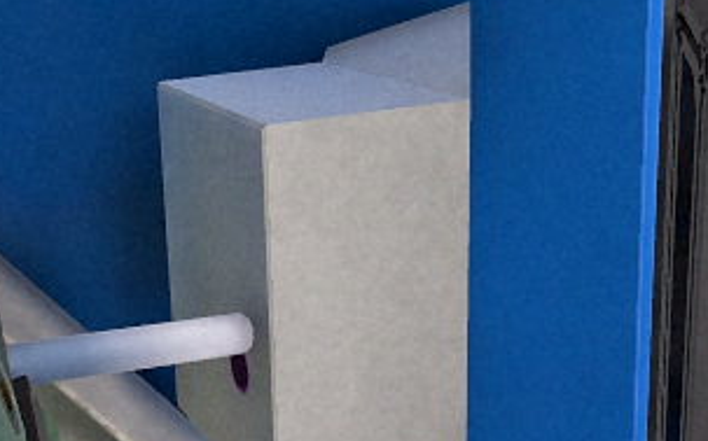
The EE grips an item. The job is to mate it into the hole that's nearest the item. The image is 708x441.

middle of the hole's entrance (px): (239, 366)
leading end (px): (246, 332)
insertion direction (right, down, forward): [0.97, -0.15, 0.17]
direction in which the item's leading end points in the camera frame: [0.92, -0.12, 0.36]
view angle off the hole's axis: 73°
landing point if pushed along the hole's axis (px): (253, 331)

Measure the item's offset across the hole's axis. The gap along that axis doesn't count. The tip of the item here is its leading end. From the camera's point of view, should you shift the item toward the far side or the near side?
The far side

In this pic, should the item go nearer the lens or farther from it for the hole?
Farther

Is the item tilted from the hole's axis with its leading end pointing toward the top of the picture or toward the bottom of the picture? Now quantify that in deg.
down, 1°

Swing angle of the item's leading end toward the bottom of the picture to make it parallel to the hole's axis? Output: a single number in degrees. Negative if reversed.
-1

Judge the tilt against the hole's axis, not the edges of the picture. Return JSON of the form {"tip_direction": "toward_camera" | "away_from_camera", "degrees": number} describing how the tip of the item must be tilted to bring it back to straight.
{"tip_direction": "toward_camera", "degrees": 12}
